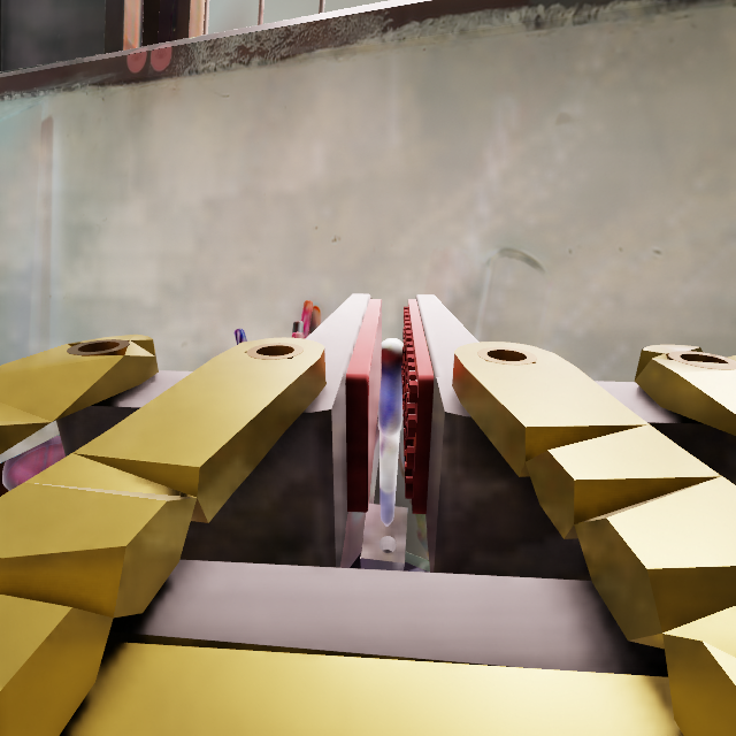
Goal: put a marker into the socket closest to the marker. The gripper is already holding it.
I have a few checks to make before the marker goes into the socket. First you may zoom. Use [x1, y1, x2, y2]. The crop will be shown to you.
[320, 490, 440, 610]
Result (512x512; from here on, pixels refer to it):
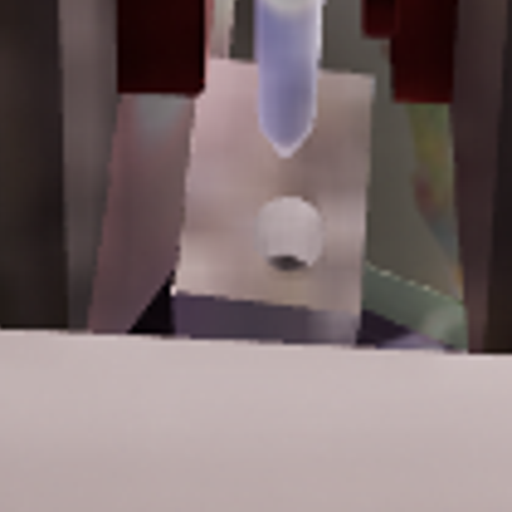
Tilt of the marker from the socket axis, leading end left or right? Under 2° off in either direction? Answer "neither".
neither
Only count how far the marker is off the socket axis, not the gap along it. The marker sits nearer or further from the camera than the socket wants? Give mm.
Nearer, 3 mm.
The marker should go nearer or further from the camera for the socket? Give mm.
Further, 3 mm.
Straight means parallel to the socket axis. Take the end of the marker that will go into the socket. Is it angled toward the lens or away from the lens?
Away from the lens
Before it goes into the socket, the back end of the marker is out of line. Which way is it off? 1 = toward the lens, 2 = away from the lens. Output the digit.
1
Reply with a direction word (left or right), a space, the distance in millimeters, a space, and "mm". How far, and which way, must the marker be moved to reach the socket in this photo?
right 1 mm
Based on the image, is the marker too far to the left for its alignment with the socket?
Yes
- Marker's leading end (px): (285, 151)
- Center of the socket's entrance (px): (288, 233)
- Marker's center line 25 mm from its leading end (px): (286, 85)
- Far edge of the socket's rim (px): (291, 197)
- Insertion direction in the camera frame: [0.00, 0.68, 0.73]
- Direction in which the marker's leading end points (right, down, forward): [0.03, 0.60, 0.80]
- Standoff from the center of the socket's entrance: 35 mm
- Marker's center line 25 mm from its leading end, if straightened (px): (291, 62)
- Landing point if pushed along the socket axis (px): (277, 254)
